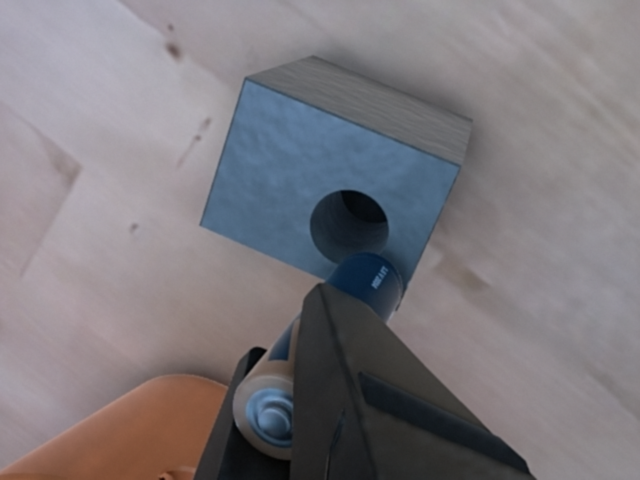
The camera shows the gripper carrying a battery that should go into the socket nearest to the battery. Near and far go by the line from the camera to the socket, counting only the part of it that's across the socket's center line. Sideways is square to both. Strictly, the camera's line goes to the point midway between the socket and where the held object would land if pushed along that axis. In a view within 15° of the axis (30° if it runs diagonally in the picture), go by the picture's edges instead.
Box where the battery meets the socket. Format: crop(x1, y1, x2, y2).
crop(210, 130, 470, 390)
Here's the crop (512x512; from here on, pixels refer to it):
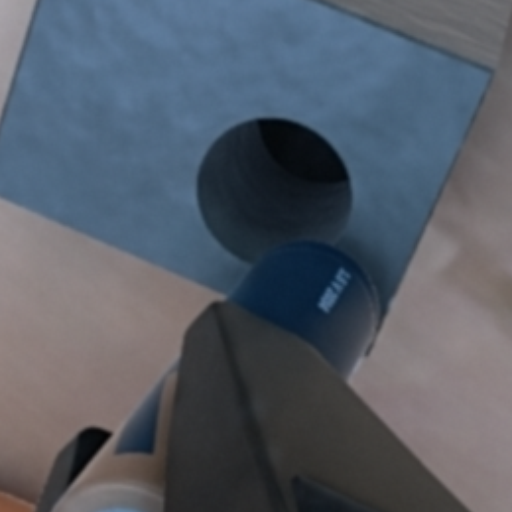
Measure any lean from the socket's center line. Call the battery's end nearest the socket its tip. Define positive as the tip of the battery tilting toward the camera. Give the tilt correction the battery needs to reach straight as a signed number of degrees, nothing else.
-4
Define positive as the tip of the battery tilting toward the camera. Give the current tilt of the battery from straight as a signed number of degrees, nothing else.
4
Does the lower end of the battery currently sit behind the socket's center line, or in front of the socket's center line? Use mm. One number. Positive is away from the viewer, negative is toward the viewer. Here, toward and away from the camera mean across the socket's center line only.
8
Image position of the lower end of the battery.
[312, 302]
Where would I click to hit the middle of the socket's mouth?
[273, 194]
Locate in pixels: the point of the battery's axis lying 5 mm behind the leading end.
[298, 322]
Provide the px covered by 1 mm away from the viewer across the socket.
9.3
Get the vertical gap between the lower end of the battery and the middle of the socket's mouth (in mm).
1
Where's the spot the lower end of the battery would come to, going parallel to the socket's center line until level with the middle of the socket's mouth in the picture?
[314, 298]
